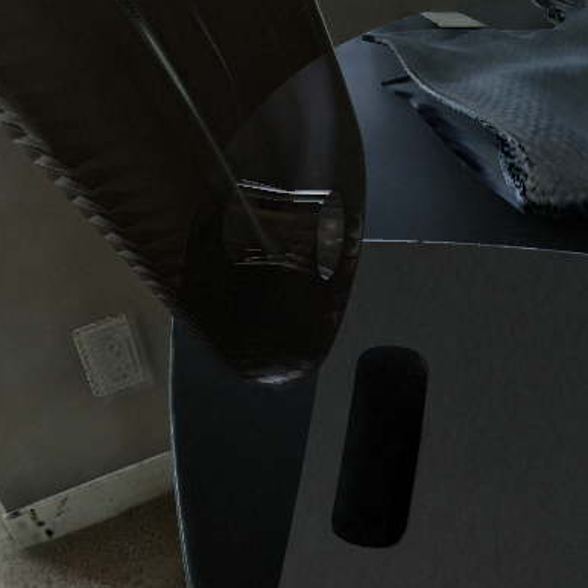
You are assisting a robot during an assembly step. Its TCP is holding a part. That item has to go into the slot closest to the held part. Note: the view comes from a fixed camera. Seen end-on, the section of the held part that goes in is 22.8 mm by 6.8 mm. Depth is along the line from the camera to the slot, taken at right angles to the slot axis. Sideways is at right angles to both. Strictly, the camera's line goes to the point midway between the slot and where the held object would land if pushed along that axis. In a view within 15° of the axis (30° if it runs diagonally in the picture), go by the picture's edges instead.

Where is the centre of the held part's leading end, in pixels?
[316, 293]
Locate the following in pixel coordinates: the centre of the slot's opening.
[381, 442]
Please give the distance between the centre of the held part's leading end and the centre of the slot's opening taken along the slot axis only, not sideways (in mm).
31.8 mm
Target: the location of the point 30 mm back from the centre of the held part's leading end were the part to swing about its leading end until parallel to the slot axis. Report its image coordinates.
[128, 27]
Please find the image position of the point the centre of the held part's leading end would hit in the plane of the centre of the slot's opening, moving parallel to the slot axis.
[388, 420]
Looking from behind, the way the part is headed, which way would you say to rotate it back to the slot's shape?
Counterclockwise.
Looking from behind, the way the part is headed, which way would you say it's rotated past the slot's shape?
Clockwise.
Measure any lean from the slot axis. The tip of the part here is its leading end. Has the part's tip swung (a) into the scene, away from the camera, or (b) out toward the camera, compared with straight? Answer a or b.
a
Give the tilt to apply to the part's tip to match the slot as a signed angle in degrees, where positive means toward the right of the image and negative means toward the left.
+4°
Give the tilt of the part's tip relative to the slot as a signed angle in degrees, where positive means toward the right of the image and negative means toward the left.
-4°
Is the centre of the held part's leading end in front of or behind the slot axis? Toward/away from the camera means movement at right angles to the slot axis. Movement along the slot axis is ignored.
Behind
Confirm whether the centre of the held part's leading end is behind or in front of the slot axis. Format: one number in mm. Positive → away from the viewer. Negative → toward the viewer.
+2.1
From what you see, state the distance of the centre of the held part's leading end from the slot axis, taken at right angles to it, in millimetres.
2.9 mm
